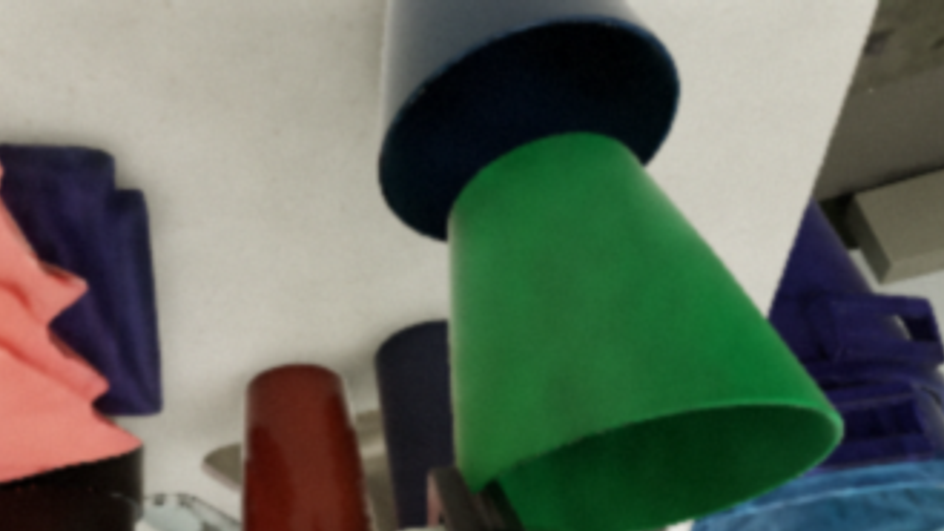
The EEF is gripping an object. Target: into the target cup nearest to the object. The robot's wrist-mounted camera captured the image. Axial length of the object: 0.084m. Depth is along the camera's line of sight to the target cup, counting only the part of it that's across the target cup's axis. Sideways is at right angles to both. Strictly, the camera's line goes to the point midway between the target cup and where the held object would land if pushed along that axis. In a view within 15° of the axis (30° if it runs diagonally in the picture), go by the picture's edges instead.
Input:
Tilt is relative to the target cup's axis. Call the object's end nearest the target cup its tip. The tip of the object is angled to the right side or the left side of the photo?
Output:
It is angled to the left side.
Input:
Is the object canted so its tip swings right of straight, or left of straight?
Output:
Left
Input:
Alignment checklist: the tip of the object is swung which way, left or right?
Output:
left
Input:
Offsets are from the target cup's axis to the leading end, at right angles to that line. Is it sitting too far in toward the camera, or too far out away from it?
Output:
Too far out away from it
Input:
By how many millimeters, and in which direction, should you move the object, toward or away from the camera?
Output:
7.8 mm toward the camera
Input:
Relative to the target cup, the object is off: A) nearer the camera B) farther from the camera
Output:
B
